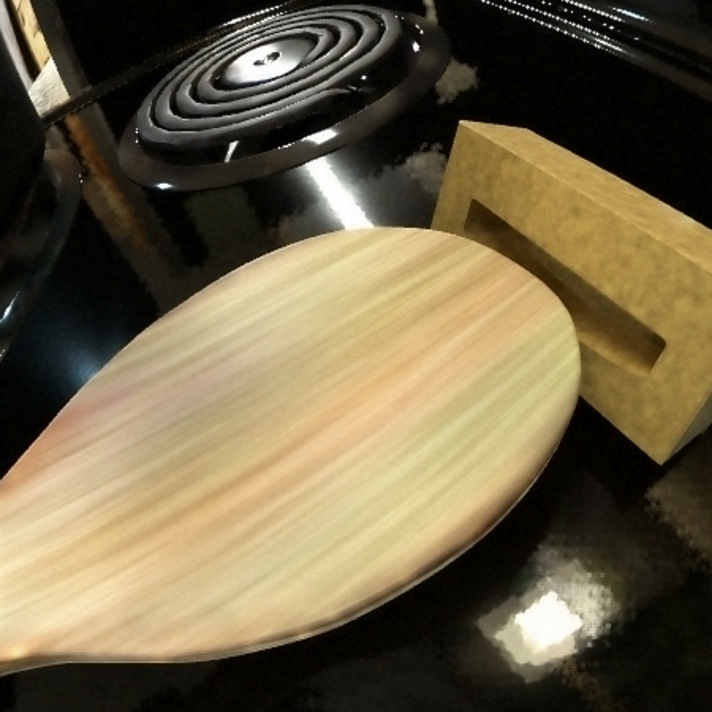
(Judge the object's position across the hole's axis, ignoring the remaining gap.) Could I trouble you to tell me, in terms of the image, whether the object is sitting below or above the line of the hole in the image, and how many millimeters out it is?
Above, 3.5 mm

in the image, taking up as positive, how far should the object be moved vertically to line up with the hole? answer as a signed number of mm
-3.5 mm

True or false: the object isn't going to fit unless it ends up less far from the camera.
True

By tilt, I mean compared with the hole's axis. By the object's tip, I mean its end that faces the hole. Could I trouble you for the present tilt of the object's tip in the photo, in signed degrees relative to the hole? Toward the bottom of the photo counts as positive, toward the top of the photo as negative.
-19.0°
